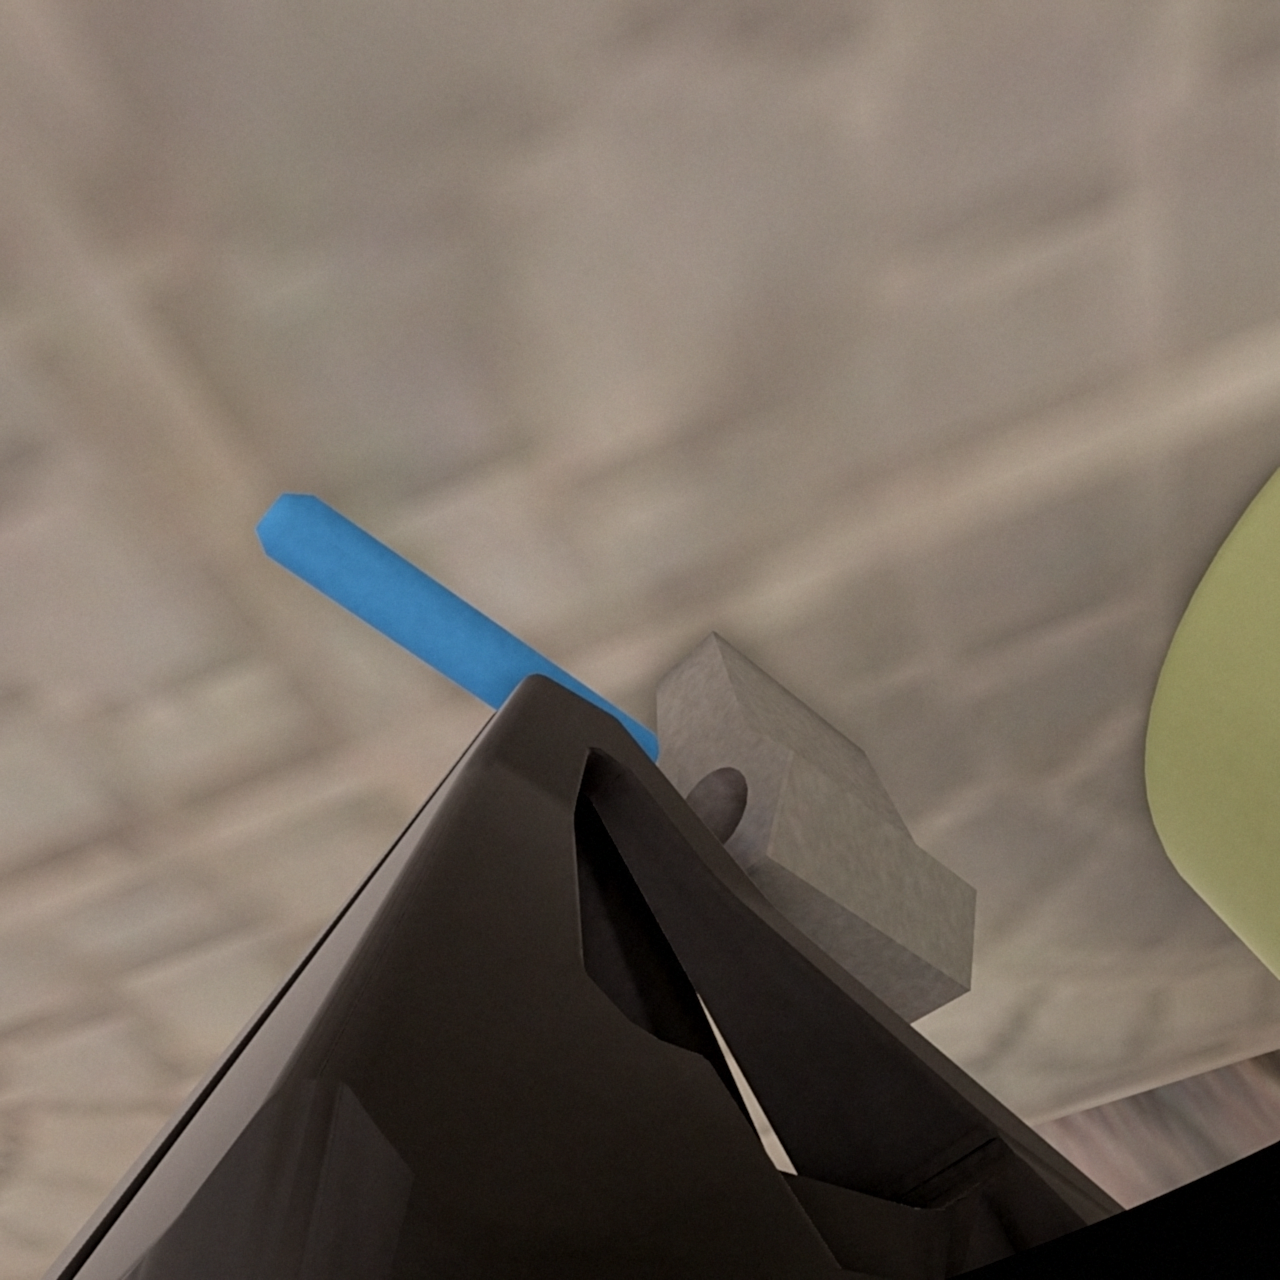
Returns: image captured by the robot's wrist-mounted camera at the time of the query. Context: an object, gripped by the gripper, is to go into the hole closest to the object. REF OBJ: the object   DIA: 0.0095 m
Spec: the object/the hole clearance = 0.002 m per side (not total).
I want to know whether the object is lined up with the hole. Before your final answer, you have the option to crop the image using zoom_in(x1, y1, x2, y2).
zoom_in(420, 510, 900, 990)
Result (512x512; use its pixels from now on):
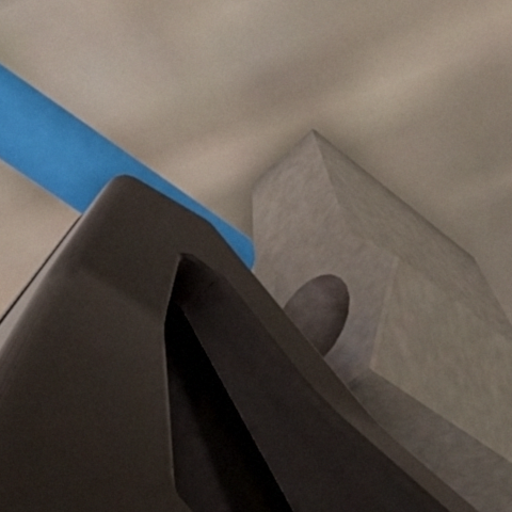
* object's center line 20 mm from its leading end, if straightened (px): [112, 191]
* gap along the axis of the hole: 8.4 mm
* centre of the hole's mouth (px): [309, 322]
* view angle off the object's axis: 62°
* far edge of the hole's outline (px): [284, 305]
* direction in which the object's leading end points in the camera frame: [0.73, 0.56, 0.39]
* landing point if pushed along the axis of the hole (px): [279, 302]
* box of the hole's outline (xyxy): [271, 274, 349, 372]
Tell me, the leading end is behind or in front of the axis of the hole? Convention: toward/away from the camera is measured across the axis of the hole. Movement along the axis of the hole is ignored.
behind
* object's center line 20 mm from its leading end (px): [113, 189]
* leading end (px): [233, 271]
